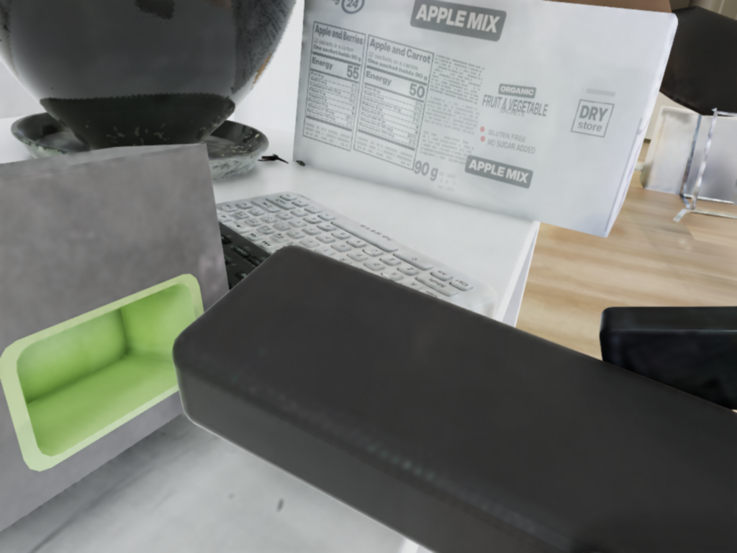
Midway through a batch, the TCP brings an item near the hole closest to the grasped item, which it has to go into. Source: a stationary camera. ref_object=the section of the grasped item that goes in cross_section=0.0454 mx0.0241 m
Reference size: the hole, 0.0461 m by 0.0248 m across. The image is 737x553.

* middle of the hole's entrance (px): (123, 361)
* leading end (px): (233, 320)
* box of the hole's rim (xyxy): [11, 279, 204, 464]
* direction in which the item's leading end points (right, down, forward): [-0.88, -0.34, 0.34]
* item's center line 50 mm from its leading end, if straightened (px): (427, 349)
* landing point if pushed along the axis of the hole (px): (180, 313)
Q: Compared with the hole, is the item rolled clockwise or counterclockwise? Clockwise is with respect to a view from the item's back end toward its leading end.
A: counterclockwise
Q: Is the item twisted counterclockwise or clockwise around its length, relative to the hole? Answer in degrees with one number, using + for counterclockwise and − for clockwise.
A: 15
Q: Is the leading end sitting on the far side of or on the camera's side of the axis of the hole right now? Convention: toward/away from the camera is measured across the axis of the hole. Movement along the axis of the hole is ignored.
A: far side
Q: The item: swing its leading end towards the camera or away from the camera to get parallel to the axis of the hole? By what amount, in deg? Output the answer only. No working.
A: away, 11°
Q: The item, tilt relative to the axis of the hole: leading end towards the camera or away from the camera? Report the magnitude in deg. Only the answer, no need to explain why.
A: towards, 11°
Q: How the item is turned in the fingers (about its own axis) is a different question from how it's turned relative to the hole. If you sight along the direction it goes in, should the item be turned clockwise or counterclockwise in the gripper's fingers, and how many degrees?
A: Counterclockwise, 3 degrees
